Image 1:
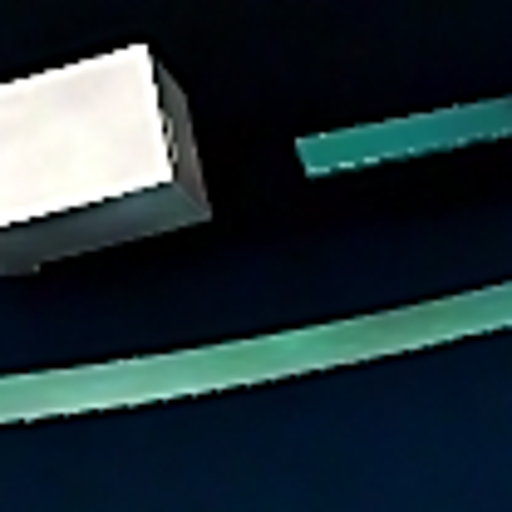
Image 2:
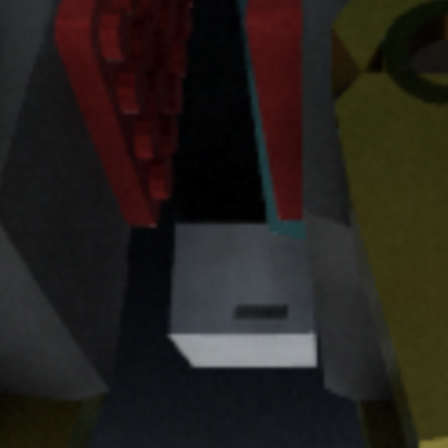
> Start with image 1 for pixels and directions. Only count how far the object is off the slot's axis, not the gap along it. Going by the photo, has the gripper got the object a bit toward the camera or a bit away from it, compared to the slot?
A bit away from the camera, 5.5 mm.
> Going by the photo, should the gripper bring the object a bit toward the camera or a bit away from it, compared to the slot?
A bit toward the camera, 5.5 mm.
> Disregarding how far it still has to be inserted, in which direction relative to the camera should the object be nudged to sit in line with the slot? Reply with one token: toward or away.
toward
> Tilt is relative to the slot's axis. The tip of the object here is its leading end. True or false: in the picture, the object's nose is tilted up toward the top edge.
True
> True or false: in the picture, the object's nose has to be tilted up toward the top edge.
False
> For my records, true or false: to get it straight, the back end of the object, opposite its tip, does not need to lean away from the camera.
True
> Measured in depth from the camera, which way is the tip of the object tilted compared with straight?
Toward the camera
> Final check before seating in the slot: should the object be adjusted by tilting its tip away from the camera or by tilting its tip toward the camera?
It should be adjusted by tilting its tip 20° away from the camera.
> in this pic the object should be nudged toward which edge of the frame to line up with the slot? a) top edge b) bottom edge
a
